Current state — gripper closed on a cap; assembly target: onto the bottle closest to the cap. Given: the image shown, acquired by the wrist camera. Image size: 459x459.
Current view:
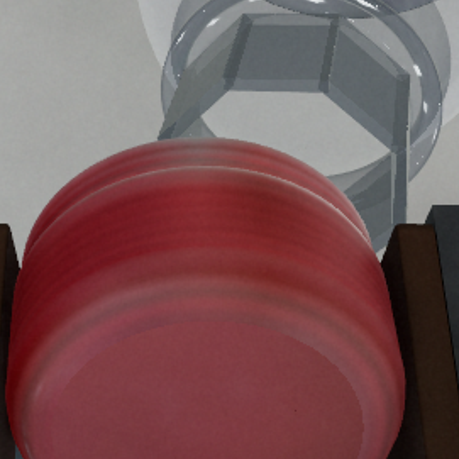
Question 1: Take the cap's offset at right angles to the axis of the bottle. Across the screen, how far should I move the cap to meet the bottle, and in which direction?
6 mm to the right

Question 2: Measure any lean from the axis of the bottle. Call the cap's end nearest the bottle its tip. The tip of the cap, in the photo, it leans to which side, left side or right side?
left

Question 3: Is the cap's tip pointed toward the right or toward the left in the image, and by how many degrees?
Toward the left, 12.7°

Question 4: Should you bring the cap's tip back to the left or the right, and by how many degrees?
The right, 12.7°
